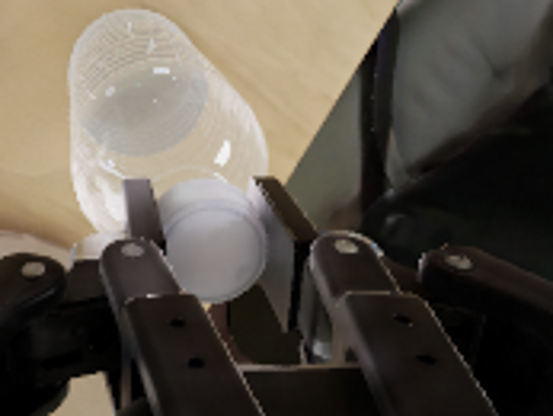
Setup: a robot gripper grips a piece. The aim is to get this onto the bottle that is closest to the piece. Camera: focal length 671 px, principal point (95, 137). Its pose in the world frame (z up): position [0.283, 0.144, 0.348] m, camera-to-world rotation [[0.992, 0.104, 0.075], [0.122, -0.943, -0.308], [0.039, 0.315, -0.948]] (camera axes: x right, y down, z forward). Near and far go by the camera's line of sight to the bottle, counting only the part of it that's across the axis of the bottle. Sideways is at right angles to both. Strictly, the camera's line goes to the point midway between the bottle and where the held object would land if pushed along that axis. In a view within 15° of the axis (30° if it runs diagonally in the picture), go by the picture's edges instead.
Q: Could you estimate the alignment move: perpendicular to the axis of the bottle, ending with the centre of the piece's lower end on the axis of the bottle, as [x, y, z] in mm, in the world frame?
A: [-0.7, -2.1, 0.0]
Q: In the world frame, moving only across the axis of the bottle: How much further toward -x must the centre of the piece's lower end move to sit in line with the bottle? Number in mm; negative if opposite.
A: 0.7
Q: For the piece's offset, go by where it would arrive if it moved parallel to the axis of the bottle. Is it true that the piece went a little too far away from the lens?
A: No
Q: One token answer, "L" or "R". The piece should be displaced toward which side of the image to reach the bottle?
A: L
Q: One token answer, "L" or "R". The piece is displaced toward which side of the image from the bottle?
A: R
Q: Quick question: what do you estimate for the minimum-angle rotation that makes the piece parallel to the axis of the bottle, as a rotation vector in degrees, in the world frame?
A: [0, 1, 0]
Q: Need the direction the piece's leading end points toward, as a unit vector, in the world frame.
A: [0.02, -0.01, -1.00]
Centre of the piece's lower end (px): (201, 231)
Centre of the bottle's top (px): (187, 214)
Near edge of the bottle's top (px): (169, 170)
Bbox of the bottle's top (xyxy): [136, 166, 238, 260]
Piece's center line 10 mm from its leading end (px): (208, 250)
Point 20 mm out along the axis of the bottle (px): (201, 250)
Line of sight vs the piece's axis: 27.7°
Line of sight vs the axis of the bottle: 26.8°
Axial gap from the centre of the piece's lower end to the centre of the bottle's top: 14.2 mm
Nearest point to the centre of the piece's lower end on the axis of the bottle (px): (197, 239)
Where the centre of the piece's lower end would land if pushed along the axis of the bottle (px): (191, 207)
